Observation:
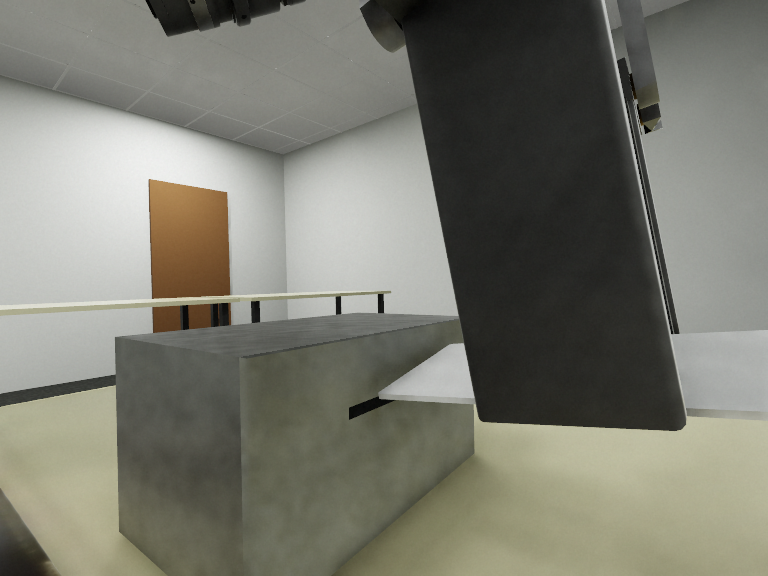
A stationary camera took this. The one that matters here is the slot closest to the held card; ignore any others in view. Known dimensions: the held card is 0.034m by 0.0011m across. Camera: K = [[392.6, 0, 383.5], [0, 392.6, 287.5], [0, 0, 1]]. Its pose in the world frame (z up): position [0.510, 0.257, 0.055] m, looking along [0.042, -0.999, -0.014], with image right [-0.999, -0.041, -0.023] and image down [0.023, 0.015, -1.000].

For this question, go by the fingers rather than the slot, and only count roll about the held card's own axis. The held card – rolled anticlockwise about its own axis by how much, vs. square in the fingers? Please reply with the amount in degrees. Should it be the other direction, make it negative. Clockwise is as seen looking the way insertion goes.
+10
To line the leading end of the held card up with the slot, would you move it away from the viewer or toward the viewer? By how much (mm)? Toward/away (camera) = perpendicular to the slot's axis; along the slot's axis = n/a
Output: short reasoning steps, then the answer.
Leading end at (419, 367), slot at (399, 393)
Gap along the axis ≈ 2.8 mm
Pushed straight in, it lands at (409, 366)
Its miss has a component of 5.7 px away from the viewer
Scale that way ≈ 2.3 px/mm
Offset = 5.7 / 2.3 = 2.5 mm
So: 2.5 mm toward
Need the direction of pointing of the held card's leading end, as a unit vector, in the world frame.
[0.82, -0.56, -0.11]
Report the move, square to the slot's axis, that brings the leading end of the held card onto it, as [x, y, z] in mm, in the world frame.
[2.4, 3.5, -5.5]
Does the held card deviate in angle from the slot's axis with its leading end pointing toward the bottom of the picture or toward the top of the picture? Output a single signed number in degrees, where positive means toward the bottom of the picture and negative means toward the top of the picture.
+6
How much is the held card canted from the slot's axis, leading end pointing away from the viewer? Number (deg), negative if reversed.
+2
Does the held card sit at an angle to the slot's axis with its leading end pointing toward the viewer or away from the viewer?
away
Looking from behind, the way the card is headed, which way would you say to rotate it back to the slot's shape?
Clockwise.
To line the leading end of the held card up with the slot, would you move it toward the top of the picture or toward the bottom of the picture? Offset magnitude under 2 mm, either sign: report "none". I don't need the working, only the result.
down
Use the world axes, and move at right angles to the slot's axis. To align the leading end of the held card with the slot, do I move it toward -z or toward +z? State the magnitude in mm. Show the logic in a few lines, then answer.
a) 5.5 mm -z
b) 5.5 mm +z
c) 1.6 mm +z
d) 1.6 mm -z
Move toward the bottom of the picture ≈ 6.5 mm, along [0.16, 0.24, -0.96]
Move away from the viewer ≈ -2.5 mm, along [-0.54, -0.79, -0.29]
z: 6.5 × -0.96 + -2.5 × -0.29 = -5.5 mm
So: a
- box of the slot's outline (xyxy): [348, 373, 437, 419]
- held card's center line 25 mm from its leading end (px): (525, 366)
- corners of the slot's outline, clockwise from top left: (348, 407), (436, 373), (437, 382), (349, 419)
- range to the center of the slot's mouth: 9.5 cm
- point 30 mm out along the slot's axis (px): (532, 417)
